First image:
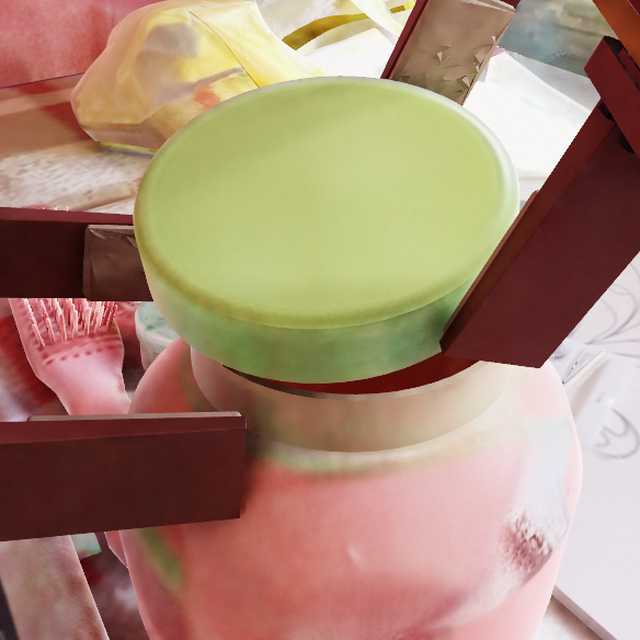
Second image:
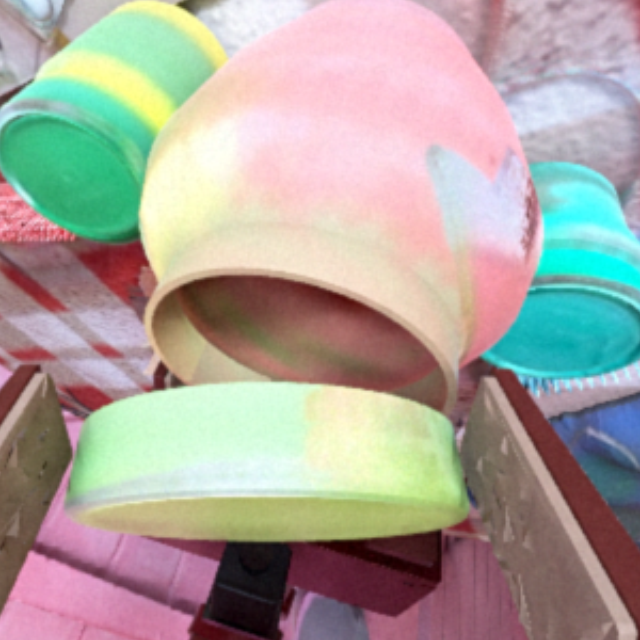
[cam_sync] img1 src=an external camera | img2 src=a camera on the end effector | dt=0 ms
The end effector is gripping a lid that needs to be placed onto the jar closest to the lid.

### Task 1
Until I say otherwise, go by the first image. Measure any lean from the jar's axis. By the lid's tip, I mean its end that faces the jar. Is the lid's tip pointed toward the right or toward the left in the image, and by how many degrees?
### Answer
Toward the right, 4°

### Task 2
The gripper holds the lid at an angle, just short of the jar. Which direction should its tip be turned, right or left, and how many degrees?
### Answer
Left, 4 degrees

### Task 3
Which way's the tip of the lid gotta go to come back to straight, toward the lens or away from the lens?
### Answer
Toward

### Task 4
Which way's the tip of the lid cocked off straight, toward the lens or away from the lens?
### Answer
Away

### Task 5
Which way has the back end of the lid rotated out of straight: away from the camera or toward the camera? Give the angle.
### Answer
Toward the camera, 16°

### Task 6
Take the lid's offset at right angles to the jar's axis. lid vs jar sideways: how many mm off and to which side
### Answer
5.7 mm, left

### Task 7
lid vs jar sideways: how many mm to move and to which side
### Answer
5.7 mm, right

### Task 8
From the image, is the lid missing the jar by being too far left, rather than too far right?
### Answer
Yes
